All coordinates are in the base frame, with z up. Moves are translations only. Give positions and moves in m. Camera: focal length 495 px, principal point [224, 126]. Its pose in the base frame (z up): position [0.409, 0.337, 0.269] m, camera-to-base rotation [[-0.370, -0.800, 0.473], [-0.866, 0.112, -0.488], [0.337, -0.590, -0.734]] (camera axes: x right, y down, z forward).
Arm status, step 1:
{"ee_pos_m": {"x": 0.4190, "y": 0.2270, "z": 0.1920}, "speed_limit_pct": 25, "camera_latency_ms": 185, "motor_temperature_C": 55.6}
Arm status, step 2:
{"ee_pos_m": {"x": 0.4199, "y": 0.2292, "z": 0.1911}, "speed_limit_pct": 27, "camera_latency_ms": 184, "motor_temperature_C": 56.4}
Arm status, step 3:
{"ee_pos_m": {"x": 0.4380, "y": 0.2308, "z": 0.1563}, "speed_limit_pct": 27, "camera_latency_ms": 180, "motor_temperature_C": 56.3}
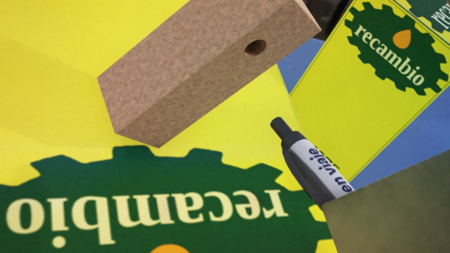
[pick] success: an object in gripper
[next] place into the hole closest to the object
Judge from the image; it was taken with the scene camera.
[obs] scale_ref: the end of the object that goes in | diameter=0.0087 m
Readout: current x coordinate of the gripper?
0.4380

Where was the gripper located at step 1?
{"x": 0.4190, "y": 0.2270, "z": 0.1920}
